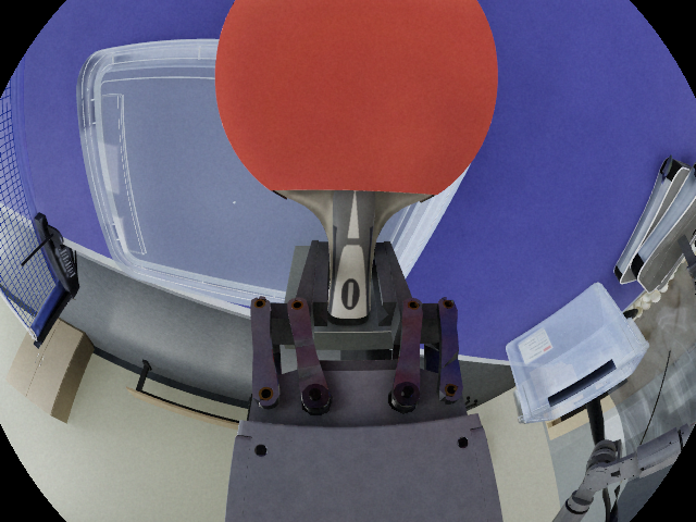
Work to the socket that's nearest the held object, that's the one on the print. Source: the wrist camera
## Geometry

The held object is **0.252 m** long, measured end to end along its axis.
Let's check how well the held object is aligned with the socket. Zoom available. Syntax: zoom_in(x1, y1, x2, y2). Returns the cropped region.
zoom_in(280, 130, 500, 350)
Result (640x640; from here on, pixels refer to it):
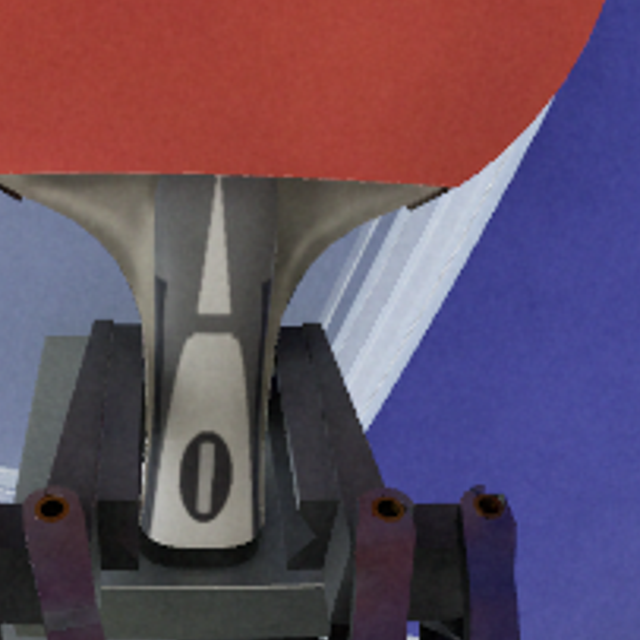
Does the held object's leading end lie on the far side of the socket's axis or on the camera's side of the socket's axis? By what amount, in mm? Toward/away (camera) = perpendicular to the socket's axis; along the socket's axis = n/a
Far side, 3.1 mm
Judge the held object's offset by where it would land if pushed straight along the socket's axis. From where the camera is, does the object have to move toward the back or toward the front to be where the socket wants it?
front
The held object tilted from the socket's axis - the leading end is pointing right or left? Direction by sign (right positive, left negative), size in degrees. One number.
-1
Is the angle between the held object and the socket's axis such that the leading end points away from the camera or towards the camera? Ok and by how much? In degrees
Towards, 7 degrees
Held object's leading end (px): (200, 518)
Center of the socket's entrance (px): (198, 531)
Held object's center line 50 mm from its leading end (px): (208, 369)
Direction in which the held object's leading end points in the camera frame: [-0.03, 0.81, 0.58]
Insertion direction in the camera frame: [-0.02, 0.74, 0.68]
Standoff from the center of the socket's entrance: 2.2 mm
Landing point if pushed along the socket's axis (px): (200, 522)
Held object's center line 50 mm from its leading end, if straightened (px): (205, 385)
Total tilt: 7 degrees
